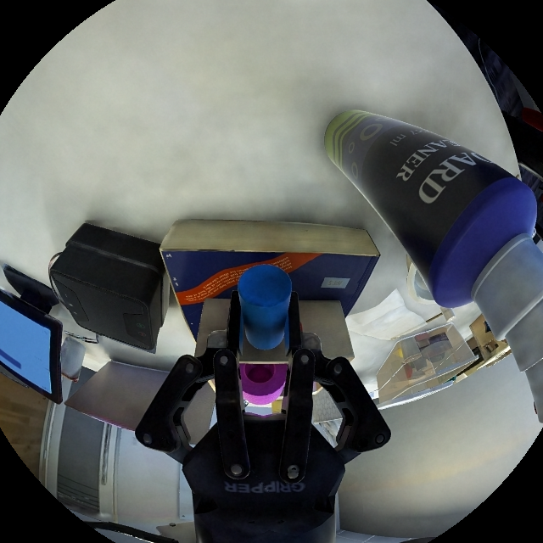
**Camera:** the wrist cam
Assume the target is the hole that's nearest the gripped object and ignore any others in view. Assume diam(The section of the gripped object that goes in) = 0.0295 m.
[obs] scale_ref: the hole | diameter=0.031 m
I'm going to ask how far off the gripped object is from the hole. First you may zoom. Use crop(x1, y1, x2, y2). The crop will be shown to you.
crop(210, 240, 380, 410)
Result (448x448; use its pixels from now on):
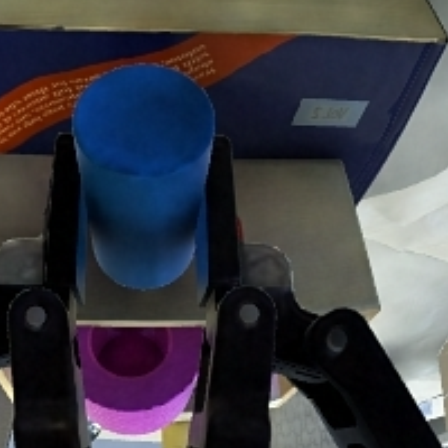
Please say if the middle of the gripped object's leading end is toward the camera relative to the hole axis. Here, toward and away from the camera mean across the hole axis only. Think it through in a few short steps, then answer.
Leading end at [144, 243], hole at [129, 340]
Gap along the axis ≈ 73.6 mm
Pushed straight in, it lands at [143, 329]
Its miss has a component of 11.0 px away from the camera
Scale that way ≈ 2.31 px/mm
Offset = 11.0 / 2.31 = 4.8 mm
So: no
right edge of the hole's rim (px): [169, 339]
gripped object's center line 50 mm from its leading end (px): [142, 142]
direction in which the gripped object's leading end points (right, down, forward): [-0.02, 0.66, 0.75]
